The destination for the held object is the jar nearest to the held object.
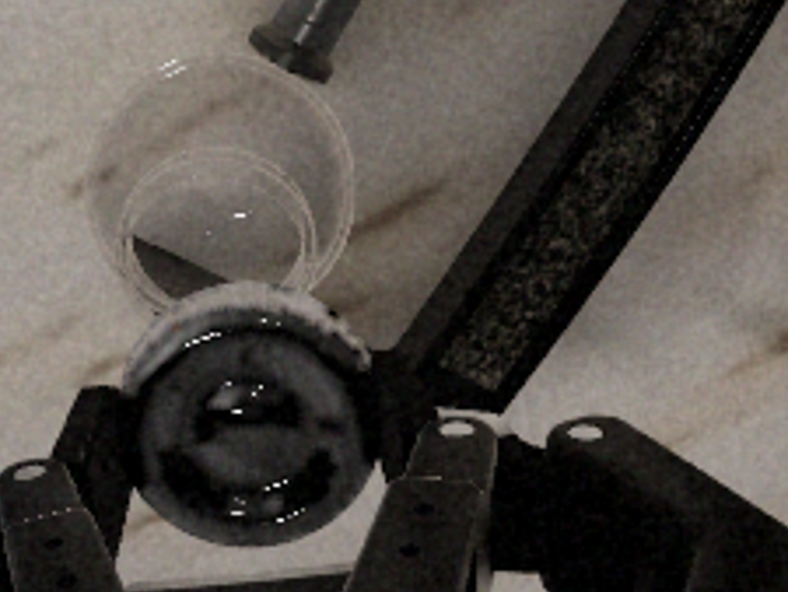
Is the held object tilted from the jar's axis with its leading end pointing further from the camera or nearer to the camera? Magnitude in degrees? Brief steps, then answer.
If it were straight, the held object would be seen about 36° from end-on
It's seen about 23° from end-on
Its back end leans 36 - 23 = 13° nearer to the camera, so its leading end points further from the camera
Answer: further, 13°
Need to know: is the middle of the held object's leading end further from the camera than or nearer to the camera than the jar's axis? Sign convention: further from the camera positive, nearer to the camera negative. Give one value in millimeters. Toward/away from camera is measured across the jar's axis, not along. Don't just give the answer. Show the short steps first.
Leading end at [249, 407], jar at [215, 264]
Gap along the axis ≈ 40.6 mm
Pushed straight on, it lands at [247, 308]
Its miss has a component of 43.9 px further from the camera
Scale that way ≈ 3.71 px/mm
Offset = 43.9 / 3.71 = 11.8 mm
Answer: +11.8
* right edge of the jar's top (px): [316, 266]
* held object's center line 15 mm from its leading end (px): [248, 438]
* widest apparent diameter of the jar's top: 203 px
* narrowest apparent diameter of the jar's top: 178 px
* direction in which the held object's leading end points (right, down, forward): [0.01, -0.32, 0.95]
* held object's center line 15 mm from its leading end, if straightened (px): [250, 453]
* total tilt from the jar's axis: 13°
